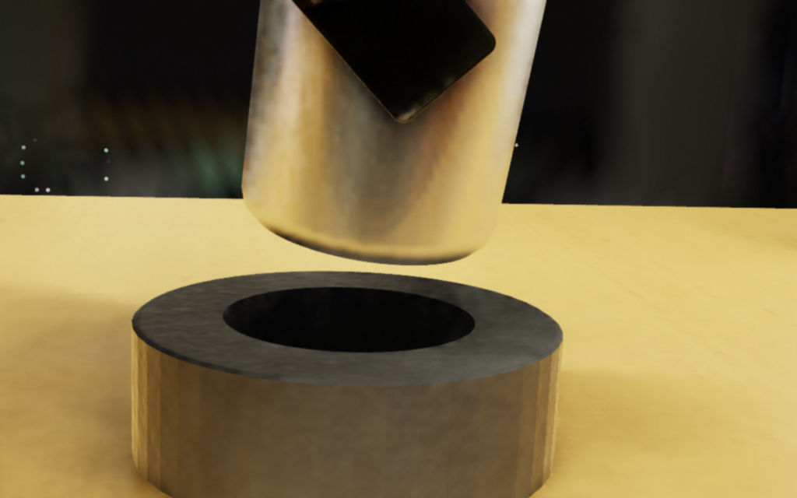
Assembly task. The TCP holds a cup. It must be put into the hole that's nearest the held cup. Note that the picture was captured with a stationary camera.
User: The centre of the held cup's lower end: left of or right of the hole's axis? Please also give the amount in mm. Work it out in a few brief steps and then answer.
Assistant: Leading end at (365, 226), hole at (349, 316)
Gap along the axis ≈ 22.4 mm
Pushed straight in, it lands at (361, 330)
Its miss has a component of 12.7 px right
Scale that way ≈ 4.59 px/mm
Offset = 12.7 / 4.59 = 2.8 mm
So: Right, 2.8 mm
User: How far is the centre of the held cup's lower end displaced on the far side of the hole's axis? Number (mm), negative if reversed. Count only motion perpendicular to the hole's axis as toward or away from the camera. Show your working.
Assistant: Leading end at (365, 226), hole at (349, 316)
Gap along the axis ≈ 22.4 mm
Pushed straight in, it lands at (361, 330)
Its miss has a component of 13.6 px toward the camera
Scale that way ≈ 1.2 px/mm
Offset = 13.6 / 1.2 = 11.3 mm
So: -11.3
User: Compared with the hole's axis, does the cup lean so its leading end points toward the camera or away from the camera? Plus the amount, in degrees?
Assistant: Away, 8°
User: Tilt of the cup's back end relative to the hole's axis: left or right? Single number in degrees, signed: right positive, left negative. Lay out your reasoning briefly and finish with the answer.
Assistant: Leading end at (365, 226)
20 mm back along its center line: (380, 134)
If it were straight, that would be at (369, 131)
The difference has a component of 11.3 px right
At about 4.89 px/mm, that's 11.3 / 4.89 = 2.3 mm
Its back end leans asin(2.3 / 20) = 7° that way, so its leading end points left
So: 7
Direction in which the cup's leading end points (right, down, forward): [-0.16, 0.93, 0.32]
